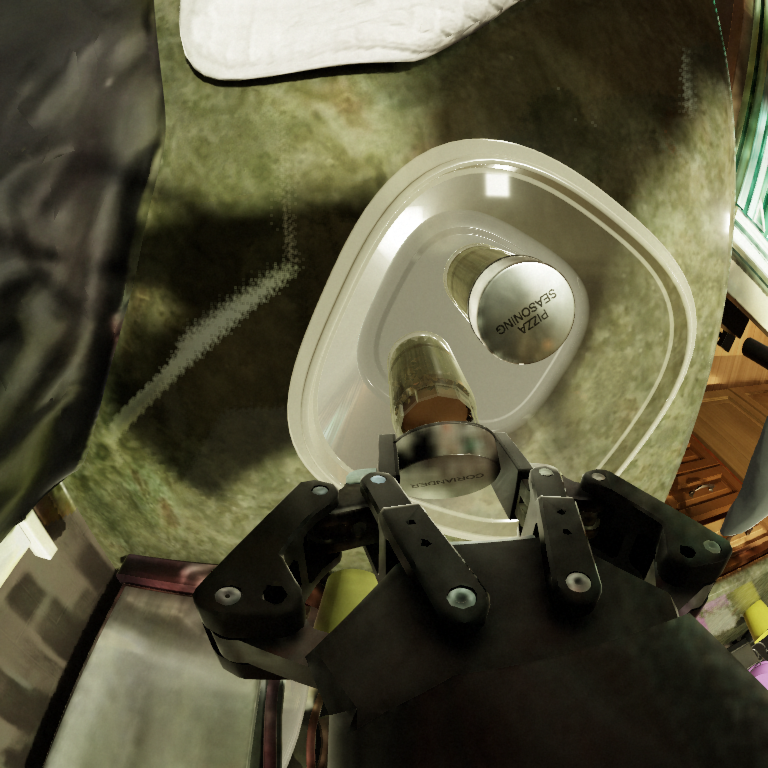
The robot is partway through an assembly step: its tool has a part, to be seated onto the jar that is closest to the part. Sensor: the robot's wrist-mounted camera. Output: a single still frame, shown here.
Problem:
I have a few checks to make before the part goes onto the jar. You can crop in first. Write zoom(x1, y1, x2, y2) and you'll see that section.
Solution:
zoom(350, 360, 530, 540)
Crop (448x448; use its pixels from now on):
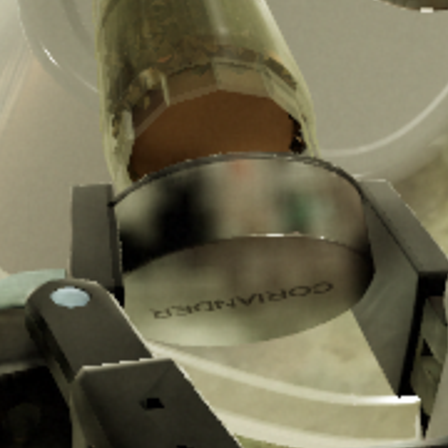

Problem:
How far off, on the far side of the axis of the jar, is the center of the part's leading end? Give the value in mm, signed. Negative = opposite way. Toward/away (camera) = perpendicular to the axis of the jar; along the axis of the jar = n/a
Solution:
0

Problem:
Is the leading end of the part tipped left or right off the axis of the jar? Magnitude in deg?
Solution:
Right, 7 degrees

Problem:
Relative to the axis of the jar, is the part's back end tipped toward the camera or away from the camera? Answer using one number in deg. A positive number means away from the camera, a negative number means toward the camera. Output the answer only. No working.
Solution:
26

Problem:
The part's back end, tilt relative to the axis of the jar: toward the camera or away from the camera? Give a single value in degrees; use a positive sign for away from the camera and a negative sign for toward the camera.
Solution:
26
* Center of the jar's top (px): (221, 177)
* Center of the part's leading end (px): (232, 220)
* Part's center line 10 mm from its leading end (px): (238, 274)
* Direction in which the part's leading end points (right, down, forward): [-0.01, -0.79, 0.62]
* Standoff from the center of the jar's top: 13 mm
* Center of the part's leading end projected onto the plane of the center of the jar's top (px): (221, 177)
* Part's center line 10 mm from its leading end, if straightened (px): (241, 256)
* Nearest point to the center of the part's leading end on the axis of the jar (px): (232, 220)
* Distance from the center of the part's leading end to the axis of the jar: 0 mm
